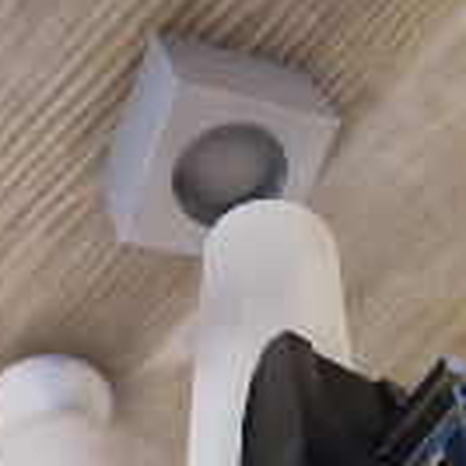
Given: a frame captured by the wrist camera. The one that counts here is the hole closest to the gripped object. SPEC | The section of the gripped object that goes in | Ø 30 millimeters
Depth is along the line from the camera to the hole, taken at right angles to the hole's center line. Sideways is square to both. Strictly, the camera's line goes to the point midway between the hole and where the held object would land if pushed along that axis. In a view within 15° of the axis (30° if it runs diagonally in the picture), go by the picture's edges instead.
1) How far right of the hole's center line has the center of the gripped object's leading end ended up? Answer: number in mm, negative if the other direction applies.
0
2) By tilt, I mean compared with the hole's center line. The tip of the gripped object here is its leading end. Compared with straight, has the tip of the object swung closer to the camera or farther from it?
farther
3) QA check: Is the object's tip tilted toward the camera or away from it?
The tip is tilted 9.0° away from the camera.
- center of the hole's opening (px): (230, 177)
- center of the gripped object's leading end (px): (270, 257)
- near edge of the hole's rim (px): (206, 130)
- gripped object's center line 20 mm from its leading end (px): (271, 305)
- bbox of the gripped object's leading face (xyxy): [204, 199, 336, 311]
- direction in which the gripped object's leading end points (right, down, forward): [-0.07, -0.33, 0.94]
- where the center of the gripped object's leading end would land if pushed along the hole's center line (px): (229, 177)
